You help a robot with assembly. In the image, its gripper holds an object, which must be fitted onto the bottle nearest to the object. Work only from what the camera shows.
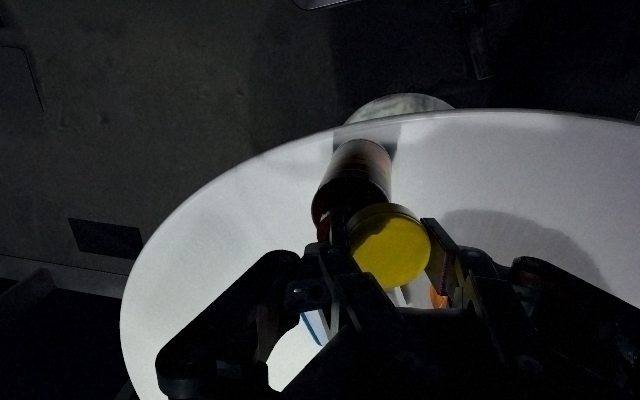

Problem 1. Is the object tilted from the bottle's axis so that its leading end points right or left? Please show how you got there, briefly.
Leading end at [382, 238]
10 mm back along its center line: [386, 249]
If it were straight, that would be at [382, 250]
The difference has a component of 4.0 px right
At about 2.17 px/mm, that's 4.0 / 2.17 = 1.8 mm
Its rear end leans asin(1.8 / 10) = 10° that way, so its leading end points left
Final answer: Left
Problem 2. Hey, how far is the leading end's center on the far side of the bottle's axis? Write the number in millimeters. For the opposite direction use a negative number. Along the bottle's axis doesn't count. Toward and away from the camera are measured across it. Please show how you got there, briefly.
Leading end at [382, 238], bottle at [345, 237]
Gap along the axis ≈ 10.3 mm
Pushed straight on, it lands at [382, 227]
Its miss has a component of 15.1 px towards the camera
Scale that way ≈ 1.55 px/mm
Offset = 15.1 / 1.55 = 9.7 mm
Final answer: -9.7
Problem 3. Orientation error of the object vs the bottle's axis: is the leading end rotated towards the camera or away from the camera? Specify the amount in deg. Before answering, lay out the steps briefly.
Leading end at [382, 238]
10 mm back along its center line: [386, 249]
If it were straight, that would be at [382, 250]
The difference has a component of 1.3 px towards the camera
At about 1.73 px/mm, that's 1.3 / 1.73 = 0.8 mm
Its rear end leans asin(0.8 / 10) = 5° that way, so its leading end points away from the camera
Final answer: Away, 5 degrees
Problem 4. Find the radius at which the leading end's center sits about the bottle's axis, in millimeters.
21.4 mm
